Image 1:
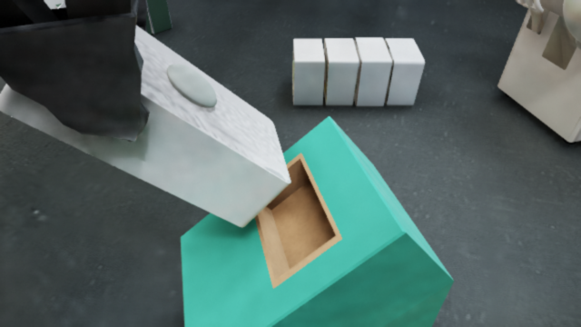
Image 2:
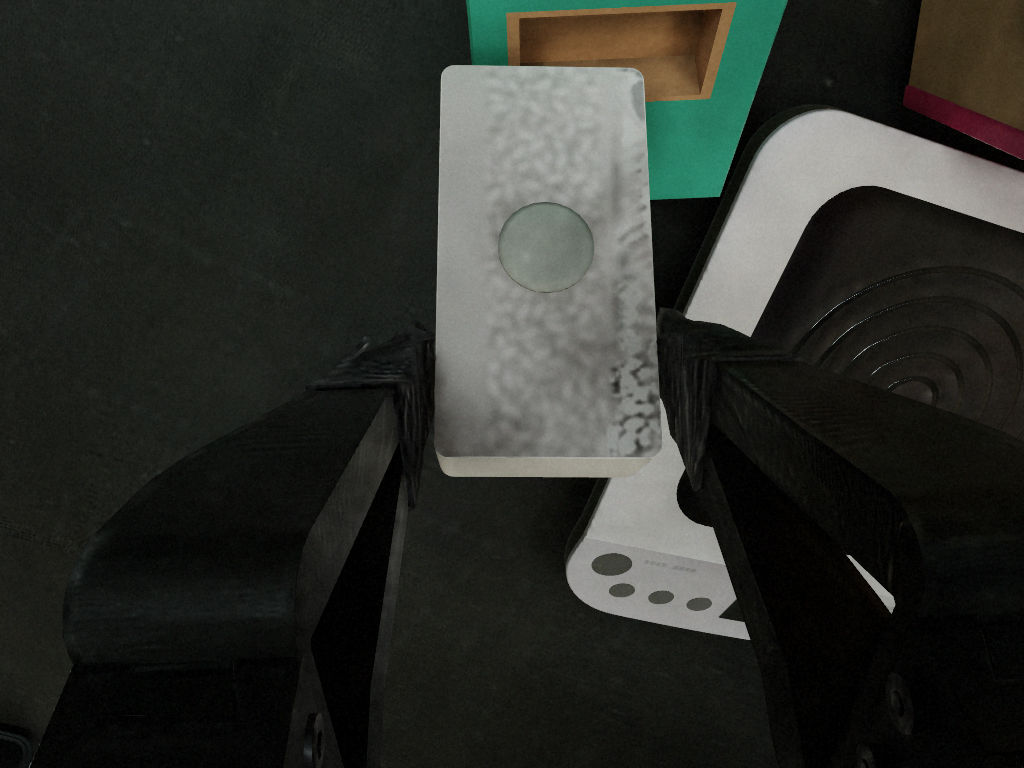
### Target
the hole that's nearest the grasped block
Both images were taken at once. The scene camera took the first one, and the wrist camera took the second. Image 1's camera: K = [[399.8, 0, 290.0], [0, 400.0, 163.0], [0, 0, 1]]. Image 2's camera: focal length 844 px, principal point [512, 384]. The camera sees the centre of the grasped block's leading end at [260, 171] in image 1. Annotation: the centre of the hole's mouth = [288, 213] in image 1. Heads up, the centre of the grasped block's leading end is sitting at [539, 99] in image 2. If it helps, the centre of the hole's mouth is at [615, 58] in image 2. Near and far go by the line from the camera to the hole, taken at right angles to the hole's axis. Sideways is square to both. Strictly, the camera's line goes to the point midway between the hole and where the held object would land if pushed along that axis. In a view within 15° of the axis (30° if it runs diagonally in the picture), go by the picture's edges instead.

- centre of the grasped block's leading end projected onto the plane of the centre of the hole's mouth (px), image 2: [537, 64]

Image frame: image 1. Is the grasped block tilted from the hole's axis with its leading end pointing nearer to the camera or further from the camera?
nearer

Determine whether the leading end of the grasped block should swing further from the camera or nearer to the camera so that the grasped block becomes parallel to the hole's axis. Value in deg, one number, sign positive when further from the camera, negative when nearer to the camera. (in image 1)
5.3
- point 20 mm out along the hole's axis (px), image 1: [246, 181]

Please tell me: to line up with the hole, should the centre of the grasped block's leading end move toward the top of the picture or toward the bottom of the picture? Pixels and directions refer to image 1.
down

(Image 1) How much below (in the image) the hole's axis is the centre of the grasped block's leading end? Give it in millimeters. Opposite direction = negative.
-5
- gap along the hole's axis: 9 mm

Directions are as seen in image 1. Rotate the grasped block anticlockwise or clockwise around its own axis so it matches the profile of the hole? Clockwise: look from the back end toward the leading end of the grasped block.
anticlockwise

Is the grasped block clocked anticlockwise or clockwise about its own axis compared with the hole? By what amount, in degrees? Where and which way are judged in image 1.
clockwise, 3.0°

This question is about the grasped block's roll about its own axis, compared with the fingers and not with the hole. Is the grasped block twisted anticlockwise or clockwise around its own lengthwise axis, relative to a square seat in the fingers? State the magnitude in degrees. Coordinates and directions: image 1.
clockwise, 1.3°

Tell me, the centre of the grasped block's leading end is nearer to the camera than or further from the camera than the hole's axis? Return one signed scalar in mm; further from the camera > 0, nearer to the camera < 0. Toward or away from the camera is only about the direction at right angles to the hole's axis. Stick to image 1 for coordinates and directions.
14

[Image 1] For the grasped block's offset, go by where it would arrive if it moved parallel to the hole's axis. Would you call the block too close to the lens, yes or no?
No
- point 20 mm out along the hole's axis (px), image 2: [624, 143]

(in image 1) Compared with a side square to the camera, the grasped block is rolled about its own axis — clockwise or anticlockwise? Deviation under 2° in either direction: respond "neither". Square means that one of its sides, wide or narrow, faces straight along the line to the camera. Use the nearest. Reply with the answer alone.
clockwise
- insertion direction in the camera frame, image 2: [-0.04, -0.92, 0.39]
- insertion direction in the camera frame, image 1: [0.60, 0.54, 0.59]
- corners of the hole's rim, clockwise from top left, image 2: [519, 18], [722, 8], [700, 94], [520, 102]
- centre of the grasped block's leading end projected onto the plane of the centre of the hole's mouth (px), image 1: [276, 184]
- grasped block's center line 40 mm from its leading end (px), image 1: [153, 106]

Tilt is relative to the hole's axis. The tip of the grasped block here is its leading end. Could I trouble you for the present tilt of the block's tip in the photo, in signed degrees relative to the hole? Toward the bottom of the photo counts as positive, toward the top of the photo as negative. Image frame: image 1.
-6.9°

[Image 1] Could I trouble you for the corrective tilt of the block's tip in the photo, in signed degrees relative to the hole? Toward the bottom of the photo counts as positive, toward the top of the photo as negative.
+6.9°

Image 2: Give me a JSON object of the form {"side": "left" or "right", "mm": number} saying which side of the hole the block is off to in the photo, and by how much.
{"side": "left", "mm": 15}

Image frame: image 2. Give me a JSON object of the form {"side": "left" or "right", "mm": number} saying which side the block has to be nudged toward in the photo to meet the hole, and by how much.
{"side": "right", "mm": 15}
